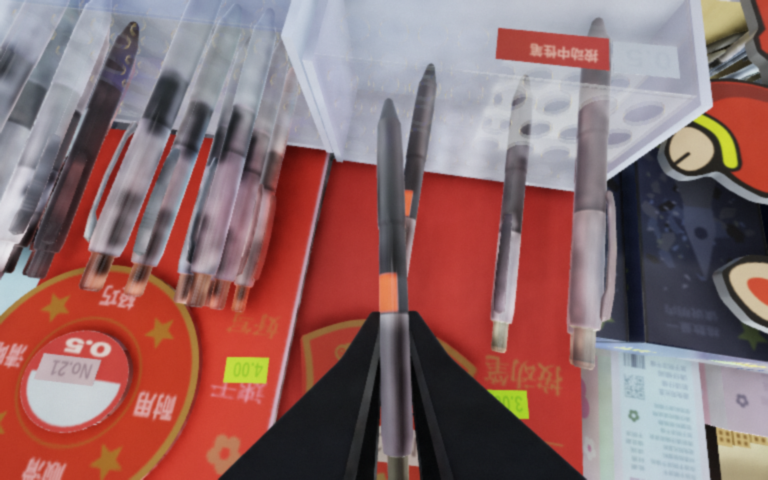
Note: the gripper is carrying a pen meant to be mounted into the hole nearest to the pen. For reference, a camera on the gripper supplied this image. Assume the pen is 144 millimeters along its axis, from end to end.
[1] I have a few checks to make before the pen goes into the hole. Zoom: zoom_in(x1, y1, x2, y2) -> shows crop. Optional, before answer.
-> zoom_in(320, 60, 450, 190)
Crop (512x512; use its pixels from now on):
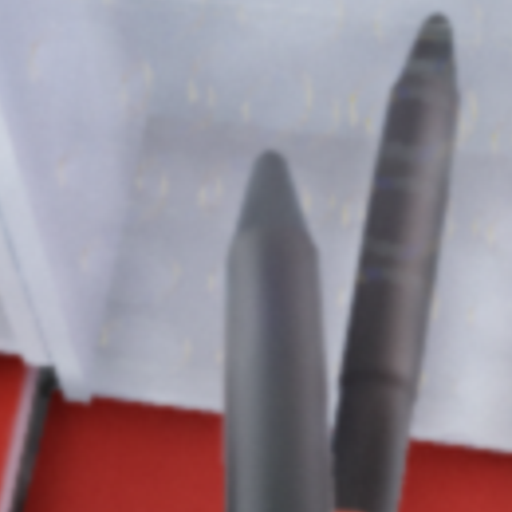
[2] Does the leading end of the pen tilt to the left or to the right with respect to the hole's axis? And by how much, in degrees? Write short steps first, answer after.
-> Leading end at [270, 157]
30 mm back along its center line: [276, 398]
If it were straight, that would be at [223, 400]
The difference has a component of 50.6 px to the right
At about 9.81 px/mm, that's 50.6 / 9.81 = 5.2 mm
Its rear end leans asin(5.2 / 30) = 10° that way, so its leading end points to the left
Answer: 10° left
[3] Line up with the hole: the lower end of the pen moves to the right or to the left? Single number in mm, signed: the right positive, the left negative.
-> -3.4
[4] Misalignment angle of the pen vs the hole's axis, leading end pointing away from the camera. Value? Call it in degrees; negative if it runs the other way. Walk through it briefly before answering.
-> If it were straight, the pen would be seen about 51° from end-on
It's seen about 49° from end-on
Its rear end leans 51 - 49 = 2° nearer to the camera, so its leading end points further from the camera
Answer: 2
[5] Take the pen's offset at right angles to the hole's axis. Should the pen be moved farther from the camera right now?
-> No
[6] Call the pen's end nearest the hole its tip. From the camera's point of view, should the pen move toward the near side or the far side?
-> Toward the near side.
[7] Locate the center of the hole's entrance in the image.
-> [248, 100]
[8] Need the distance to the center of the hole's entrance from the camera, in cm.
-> 15.0 cm
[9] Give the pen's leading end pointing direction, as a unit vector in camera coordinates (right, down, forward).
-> [-0.02, -0.95, 0.31]
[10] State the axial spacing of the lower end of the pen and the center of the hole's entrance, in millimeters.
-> 2.5
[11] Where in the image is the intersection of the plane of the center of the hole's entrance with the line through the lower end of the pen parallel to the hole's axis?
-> [273, 138]
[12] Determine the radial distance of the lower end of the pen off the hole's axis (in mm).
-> 5.9
